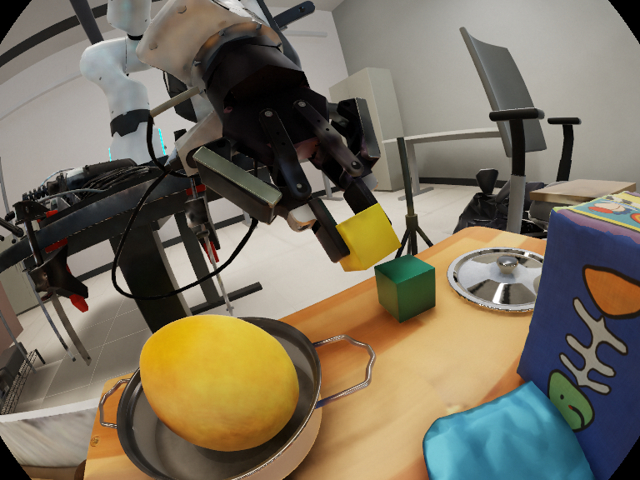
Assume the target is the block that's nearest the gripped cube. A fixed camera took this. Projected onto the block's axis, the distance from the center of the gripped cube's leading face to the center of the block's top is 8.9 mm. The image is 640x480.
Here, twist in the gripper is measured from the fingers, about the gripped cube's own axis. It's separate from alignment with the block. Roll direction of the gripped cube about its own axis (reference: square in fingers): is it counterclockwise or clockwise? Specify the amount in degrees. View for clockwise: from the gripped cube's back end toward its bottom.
clockwise, 3°

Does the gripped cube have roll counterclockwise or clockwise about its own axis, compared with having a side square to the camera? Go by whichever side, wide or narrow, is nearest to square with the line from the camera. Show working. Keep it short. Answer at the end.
Across its bottom, its midline runs from (354, 271) to (389, 249)
Square to the camera, that would run from (351, 270) to (392, 248)
So it's rolled about 26° counterclockwise
Answer: counterclockwise

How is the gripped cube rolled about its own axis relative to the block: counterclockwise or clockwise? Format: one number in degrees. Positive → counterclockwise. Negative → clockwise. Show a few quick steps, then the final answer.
Across its bottom, its midline runs from (354, 271) to (389, 249)
Matched to the block, that would run from (352, 271) to (390, 248)
So it's rolled about 8° counterclockwise
Answer: +8

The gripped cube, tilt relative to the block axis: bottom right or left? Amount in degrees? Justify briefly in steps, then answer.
Bottom at (372, 260)
20 mm back along its center line: (356, 231)
If it were straight, that would be at (367, 229)
The difference has a component of 11.6 px left
At about 1.66 px/mm, that's 11.6 / 1.66 = 7.0 mm
Its back end leans asin(7.0 / 20) = 20° that way, so its bottom points right
Answer: right, 20°

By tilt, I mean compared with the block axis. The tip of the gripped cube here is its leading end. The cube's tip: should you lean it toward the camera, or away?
away

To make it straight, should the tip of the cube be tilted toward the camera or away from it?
The tip should be tilted 13° away from the camera.

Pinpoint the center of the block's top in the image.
(403, 266)

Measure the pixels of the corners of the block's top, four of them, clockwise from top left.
(372, 266), (409, 252), (436, 267), (396, 283)

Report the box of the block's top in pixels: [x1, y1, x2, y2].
[372, 252, 436, 283]

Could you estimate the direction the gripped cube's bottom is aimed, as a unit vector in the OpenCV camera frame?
[0.48, 0.88, 0.00]

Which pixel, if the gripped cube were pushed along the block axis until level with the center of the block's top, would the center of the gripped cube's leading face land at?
(374, 272)
